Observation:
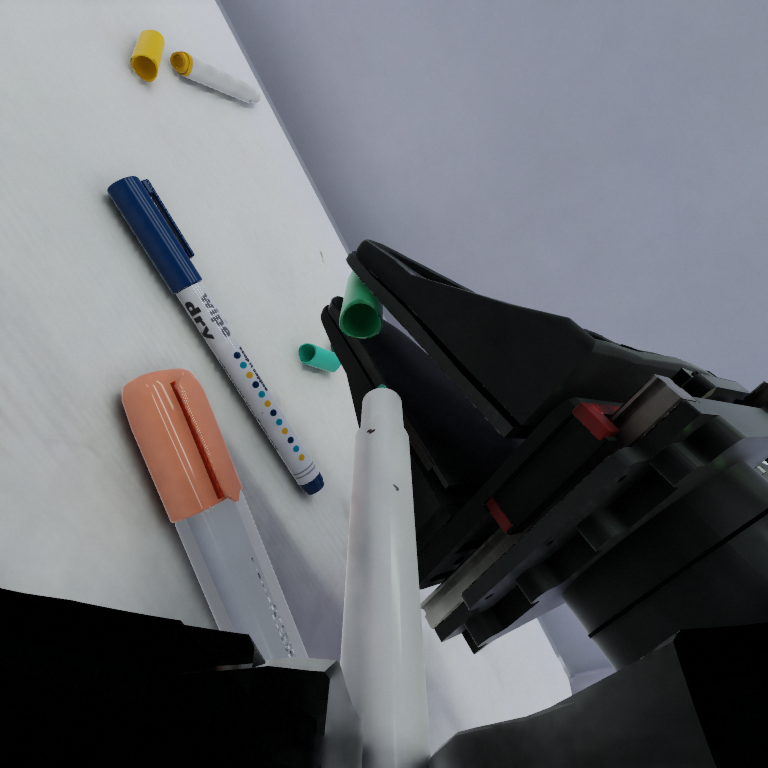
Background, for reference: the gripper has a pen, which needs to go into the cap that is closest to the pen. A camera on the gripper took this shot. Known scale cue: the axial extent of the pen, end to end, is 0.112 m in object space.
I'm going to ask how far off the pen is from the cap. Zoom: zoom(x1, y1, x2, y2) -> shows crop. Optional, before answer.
zoom(270, 220, 560, 510)
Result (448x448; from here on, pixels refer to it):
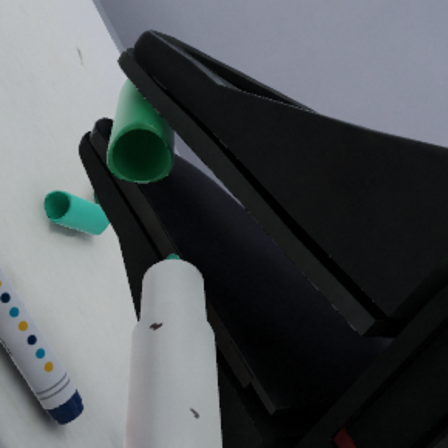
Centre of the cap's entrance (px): [140, 155]
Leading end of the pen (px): [172, 256]
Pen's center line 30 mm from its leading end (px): [173, 396]
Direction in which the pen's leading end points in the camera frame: [-0.01, -0.60, 0.80]
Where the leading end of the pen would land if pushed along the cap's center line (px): [173, 200]
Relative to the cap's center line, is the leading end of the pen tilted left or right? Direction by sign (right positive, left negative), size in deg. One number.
-0.7
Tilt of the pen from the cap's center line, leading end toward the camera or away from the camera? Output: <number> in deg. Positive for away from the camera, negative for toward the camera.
-4.7
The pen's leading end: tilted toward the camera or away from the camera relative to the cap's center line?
Toward
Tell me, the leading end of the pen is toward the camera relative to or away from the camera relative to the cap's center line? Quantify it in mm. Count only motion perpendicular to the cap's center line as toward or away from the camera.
Away, 8 mm
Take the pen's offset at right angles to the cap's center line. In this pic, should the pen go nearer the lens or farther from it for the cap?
Nearer
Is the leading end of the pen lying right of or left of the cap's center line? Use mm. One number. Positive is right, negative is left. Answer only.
6
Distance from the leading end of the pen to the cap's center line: 11 mm
